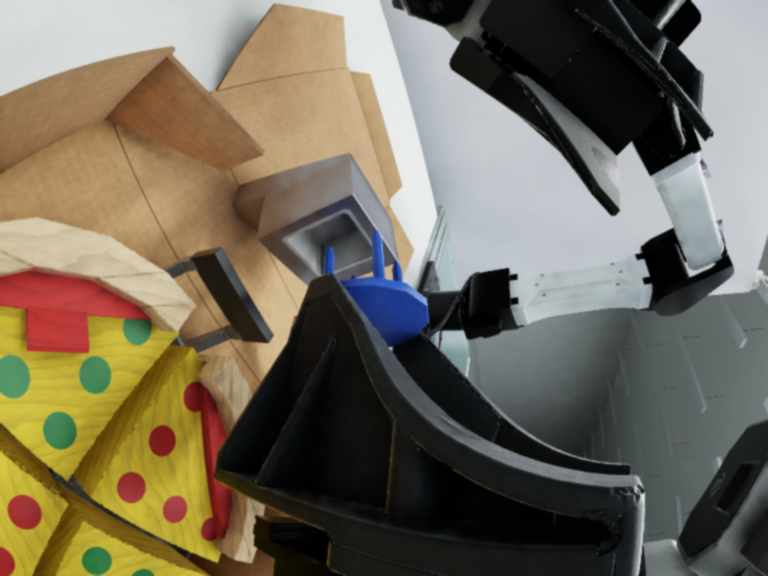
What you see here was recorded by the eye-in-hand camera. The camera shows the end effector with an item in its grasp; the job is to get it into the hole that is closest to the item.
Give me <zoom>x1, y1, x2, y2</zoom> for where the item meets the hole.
<zoom>250, 80, 520, 350</zoom>
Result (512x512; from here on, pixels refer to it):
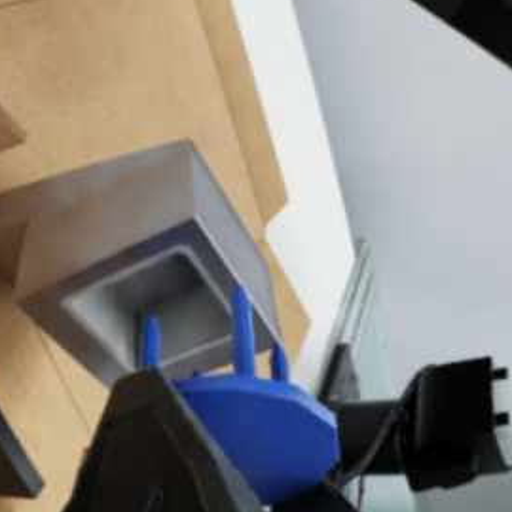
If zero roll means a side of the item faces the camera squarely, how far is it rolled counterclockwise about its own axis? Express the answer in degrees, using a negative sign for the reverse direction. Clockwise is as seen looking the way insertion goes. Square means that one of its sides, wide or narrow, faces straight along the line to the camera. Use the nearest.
25
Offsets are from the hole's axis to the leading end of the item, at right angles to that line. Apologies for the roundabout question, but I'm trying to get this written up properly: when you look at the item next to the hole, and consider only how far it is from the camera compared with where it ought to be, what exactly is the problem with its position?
It's too far from the camera
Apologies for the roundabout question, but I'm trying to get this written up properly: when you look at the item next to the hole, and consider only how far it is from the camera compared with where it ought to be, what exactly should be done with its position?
Move it closer to the camera
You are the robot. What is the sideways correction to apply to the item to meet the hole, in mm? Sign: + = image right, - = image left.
-15 mm
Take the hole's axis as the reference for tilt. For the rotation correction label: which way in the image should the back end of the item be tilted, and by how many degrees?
Right, 3°
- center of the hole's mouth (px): [157, 316]
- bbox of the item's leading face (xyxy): [144, 281, 283, 376]
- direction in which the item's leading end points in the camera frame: [-0.06, -0.81, 0.59]
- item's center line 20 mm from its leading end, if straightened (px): [222, 395]
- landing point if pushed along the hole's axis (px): [214, 318]
